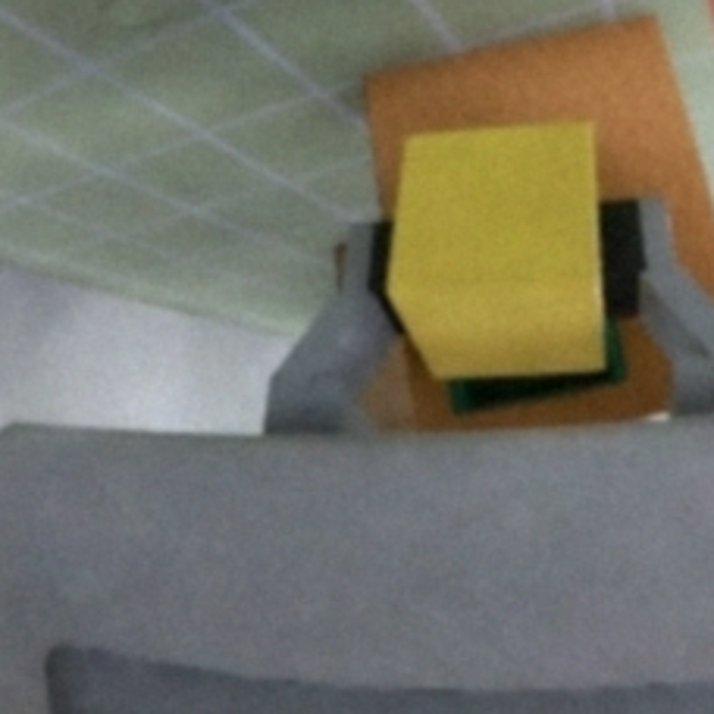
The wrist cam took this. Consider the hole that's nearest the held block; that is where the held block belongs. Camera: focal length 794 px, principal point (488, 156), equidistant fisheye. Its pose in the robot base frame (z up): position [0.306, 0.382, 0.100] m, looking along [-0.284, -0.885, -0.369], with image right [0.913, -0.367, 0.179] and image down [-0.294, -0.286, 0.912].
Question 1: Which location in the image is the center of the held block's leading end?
(519, 300)

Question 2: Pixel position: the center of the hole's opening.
(524, 315)

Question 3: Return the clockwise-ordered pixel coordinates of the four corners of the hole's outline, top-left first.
(432, 255), (587, 223), (622, 376), (459, 409)

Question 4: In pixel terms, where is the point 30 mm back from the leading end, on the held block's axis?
(499, 220)

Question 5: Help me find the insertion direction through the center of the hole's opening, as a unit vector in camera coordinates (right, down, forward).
[0.10, 0.36, 0.93]

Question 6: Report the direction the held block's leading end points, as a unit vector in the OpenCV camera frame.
[0.15, 0.61, 0.78]

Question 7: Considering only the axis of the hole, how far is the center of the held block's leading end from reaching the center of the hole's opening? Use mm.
Can't tell exactly when looking along the axis: about 2 to 21 mm. A look from the side would help.

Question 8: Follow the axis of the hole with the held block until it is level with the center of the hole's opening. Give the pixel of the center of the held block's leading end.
(524, 315)

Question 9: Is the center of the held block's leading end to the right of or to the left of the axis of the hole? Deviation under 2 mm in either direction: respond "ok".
ok

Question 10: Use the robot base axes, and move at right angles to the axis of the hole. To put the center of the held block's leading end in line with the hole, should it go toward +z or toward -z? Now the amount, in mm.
0.0 mm

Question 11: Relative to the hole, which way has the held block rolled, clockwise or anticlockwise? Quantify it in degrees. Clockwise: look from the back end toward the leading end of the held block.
clockwise, 10 degrees

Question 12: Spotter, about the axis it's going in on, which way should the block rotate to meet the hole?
Counterclockwise

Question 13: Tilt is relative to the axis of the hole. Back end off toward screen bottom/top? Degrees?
Toward screen top, 17°

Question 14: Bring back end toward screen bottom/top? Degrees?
Toward screen bottom, 17°

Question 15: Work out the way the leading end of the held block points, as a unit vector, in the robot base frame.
[-0.27, -0.92, 0.30]

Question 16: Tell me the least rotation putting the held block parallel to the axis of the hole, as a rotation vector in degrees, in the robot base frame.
[17, -5, 0]

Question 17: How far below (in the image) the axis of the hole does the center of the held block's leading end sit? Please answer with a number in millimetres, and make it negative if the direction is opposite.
0.0

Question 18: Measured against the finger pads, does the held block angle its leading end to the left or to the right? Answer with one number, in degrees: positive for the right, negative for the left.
0

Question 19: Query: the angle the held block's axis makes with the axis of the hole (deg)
17 degrees
